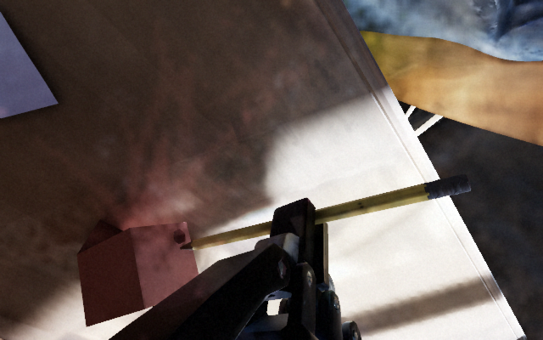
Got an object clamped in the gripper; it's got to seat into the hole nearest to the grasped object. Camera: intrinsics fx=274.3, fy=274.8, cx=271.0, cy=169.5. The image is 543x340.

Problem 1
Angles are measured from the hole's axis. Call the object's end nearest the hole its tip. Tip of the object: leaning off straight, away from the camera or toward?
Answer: Away

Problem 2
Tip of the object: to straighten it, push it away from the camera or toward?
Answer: Toward

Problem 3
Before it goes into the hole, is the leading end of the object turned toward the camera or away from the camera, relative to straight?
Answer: away

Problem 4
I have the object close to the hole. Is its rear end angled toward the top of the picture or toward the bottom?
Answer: Bottom

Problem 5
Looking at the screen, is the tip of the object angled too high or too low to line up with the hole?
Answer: Too high

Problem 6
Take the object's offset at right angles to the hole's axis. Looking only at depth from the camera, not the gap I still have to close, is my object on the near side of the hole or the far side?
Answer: It's on the near side.

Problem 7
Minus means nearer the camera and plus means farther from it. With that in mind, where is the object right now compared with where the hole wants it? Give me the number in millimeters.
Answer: -4.4 mm

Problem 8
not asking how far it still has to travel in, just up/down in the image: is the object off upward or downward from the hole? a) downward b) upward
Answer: a

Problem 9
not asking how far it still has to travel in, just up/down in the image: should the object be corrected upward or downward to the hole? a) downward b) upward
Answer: b
